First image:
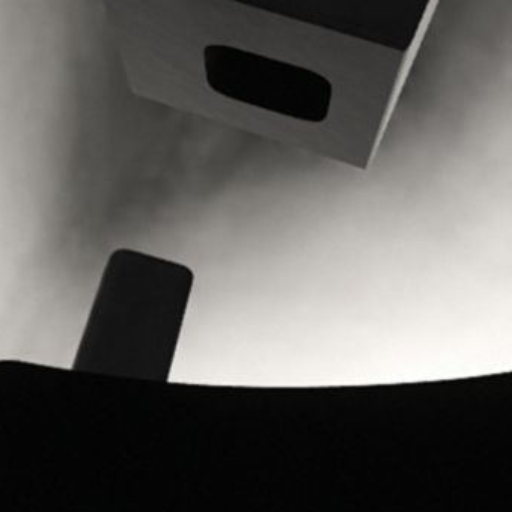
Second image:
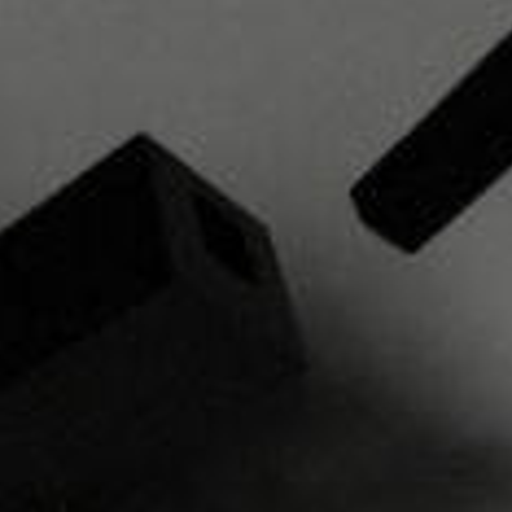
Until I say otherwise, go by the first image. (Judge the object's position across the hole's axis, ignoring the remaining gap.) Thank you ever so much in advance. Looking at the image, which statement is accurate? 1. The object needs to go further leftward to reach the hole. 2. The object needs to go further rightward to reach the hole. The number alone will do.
2
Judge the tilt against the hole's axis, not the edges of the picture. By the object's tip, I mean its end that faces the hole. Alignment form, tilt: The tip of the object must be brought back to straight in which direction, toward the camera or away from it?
The tip must be brought back 8° toward the camera.
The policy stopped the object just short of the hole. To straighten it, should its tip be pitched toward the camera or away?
Its tip should be pitched toward the camera.
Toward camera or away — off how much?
9 mm away from the camera.
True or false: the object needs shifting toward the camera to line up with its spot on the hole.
True
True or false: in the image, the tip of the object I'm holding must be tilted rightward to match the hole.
True
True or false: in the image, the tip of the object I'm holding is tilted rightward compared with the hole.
False
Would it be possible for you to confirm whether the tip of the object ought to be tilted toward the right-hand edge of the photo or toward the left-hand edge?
It ought to be tilted toward the right-hand edge.
